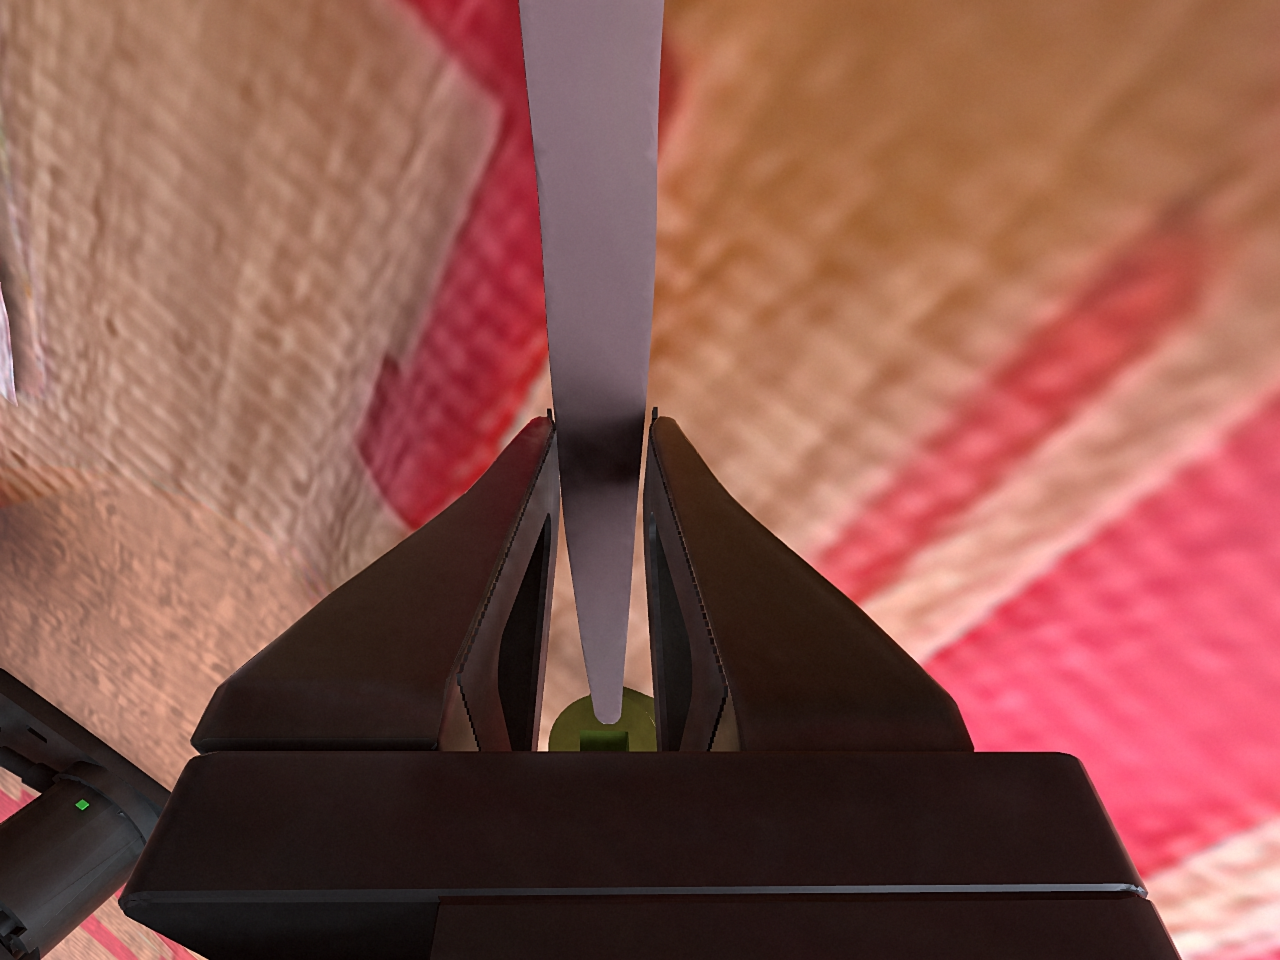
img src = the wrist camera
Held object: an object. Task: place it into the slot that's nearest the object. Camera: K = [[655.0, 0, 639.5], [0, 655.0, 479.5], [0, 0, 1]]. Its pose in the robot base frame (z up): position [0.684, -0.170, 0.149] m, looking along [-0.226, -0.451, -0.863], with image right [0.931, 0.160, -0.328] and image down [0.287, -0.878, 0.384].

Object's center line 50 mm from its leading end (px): [606, 571]
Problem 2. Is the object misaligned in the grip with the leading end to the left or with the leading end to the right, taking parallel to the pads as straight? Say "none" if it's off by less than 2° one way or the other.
none
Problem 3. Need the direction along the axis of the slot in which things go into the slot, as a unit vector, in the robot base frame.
[0.00, -0.97, -0.24]
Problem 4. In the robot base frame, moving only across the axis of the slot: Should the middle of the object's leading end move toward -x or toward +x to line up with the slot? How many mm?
0 mm
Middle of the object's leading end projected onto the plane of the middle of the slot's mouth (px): [606, 735]
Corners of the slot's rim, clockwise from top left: [579, 730], [629, 731], [629, 754], [578, 752]
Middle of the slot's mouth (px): [604, 742]
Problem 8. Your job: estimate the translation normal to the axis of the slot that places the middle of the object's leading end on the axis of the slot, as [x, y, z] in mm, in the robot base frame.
[0.1, -0.5, 1.9]
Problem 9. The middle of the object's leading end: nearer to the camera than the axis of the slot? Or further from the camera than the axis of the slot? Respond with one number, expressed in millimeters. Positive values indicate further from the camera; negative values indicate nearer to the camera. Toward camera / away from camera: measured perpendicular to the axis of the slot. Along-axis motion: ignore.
+2
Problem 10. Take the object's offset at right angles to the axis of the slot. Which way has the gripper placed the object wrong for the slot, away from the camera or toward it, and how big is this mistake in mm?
Away from the camera, 2 mm.
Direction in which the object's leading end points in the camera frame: [-0.02, 0.84, 0.54]
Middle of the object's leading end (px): [607, 723]
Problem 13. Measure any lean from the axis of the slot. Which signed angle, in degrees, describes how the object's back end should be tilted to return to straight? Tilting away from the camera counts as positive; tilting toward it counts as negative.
-8°
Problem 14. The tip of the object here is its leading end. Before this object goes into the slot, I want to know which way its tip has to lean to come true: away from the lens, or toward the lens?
Away from the lens
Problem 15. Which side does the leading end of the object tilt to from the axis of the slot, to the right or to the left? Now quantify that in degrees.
Right, 4°
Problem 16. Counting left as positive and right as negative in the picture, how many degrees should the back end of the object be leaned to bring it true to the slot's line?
-4°
